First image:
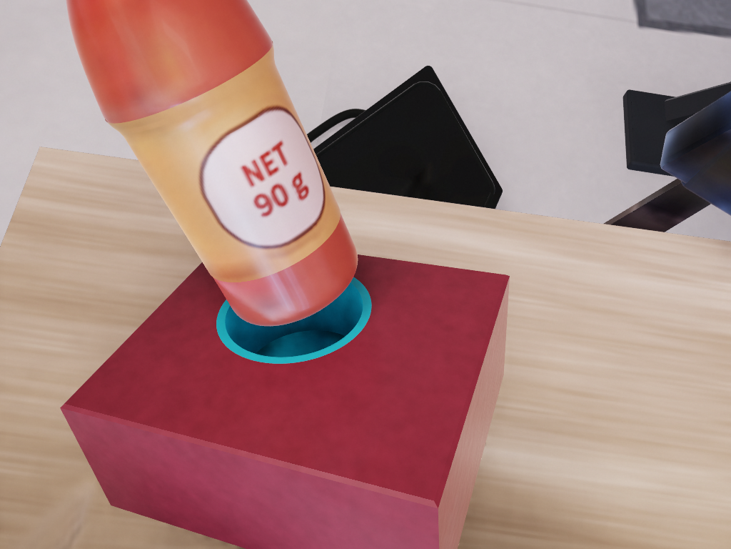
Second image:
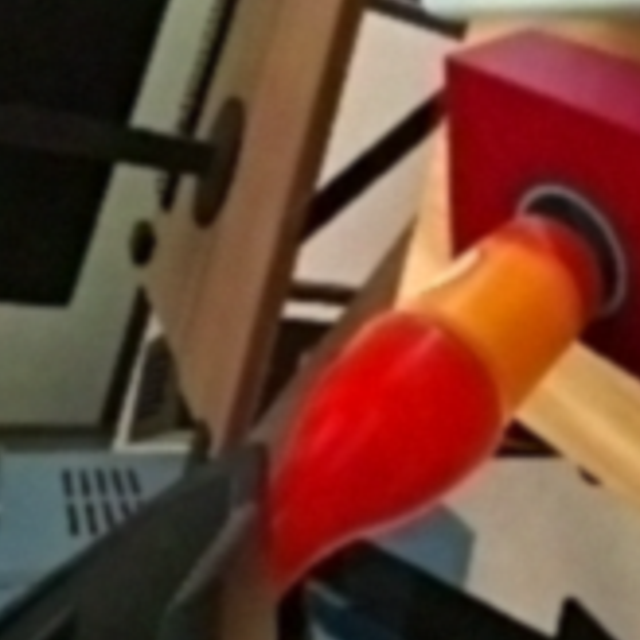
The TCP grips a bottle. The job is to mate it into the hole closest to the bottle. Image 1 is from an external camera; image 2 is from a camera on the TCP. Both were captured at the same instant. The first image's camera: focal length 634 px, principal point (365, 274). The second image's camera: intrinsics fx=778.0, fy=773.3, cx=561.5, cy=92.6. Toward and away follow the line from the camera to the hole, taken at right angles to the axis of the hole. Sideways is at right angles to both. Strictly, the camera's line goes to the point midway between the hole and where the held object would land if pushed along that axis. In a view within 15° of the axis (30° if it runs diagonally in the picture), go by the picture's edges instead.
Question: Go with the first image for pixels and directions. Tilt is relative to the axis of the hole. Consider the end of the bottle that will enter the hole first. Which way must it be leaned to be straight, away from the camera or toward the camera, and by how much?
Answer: Away from the camera, 4°
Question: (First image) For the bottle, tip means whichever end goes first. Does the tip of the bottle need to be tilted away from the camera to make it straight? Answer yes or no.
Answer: yes
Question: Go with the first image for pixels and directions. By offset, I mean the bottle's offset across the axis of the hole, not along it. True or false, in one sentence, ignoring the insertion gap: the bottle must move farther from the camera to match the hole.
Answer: False, it must not move farther from the camera.
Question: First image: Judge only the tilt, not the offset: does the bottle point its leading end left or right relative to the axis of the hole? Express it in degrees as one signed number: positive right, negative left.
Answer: +15
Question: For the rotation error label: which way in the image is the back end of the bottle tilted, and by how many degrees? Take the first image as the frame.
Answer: Left, 15°
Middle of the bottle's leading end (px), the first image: (299, 287)
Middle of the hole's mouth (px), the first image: (294, 310)
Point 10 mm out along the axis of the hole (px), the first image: (287, 276)
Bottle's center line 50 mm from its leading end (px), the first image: (198, 94)
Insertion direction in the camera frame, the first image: [0.08, 0.81, 0.58]
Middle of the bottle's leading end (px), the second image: (549, 267)
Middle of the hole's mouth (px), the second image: (567, 253)
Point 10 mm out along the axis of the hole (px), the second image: (540, 270)
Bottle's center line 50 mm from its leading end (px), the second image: (434, 382)
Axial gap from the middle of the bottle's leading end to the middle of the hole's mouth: 5 mm
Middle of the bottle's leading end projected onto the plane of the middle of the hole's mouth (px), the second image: (563, 259)
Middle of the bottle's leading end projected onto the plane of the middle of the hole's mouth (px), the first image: (302, 304)
